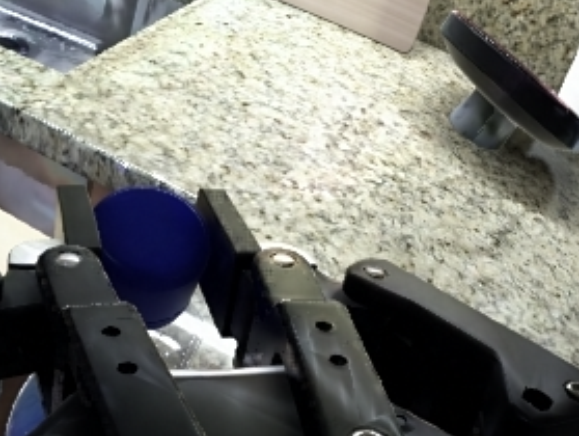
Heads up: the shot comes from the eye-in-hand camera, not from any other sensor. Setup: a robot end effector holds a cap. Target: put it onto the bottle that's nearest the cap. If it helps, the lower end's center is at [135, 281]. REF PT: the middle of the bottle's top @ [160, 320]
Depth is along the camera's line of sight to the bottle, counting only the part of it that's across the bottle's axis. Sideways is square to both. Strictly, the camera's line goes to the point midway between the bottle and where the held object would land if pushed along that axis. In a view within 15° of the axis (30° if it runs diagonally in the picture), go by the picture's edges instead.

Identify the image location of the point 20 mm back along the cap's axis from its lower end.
[149, 234]
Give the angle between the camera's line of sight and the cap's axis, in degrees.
35°
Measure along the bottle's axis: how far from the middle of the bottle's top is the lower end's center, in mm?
13.6 mm
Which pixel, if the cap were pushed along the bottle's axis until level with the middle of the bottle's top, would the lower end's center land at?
[124, 315]
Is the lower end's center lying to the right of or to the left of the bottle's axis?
left
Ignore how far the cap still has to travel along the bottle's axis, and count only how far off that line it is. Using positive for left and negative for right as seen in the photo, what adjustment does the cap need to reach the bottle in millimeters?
-9.6 mm
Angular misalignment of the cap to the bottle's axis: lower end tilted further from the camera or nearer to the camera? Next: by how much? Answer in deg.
further, 12°
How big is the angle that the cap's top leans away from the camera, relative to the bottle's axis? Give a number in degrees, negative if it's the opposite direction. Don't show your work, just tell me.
-12
